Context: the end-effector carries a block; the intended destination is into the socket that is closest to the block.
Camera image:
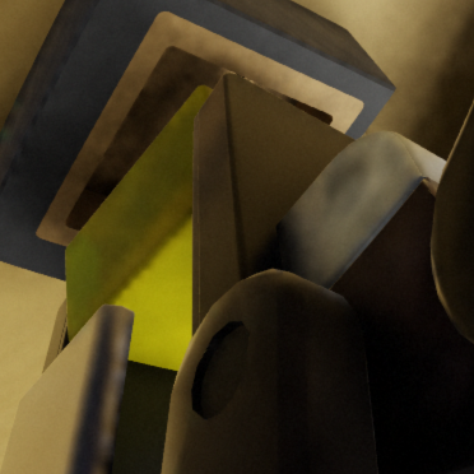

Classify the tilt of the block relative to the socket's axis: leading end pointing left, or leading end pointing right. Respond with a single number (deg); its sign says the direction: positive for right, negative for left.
0.2
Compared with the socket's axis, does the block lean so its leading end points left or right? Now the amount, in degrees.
0.2 deg right
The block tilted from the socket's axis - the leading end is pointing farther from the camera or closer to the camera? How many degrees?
0.2 deg closer
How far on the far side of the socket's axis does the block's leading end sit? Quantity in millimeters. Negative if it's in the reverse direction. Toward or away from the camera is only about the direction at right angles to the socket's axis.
2
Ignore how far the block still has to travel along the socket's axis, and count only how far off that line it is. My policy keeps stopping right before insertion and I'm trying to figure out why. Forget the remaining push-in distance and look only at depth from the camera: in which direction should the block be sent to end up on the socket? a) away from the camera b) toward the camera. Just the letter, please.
b
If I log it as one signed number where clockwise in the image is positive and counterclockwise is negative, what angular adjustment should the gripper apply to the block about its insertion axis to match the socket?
-7.2°
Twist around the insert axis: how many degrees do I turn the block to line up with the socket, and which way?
7.2°, counterclockwise
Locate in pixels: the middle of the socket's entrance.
[197, 174]
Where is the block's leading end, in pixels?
[206, 209]
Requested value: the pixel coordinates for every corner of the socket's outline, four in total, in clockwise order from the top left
[168, 43], [335, 116], [219, 271], [62, 225]
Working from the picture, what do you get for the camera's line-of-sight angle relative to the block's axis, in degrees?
42.5
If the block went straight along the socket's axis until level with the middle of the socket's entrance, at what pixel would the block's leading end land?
[199, 184]
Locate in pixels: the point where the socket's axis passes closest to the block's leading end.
[204, 198]
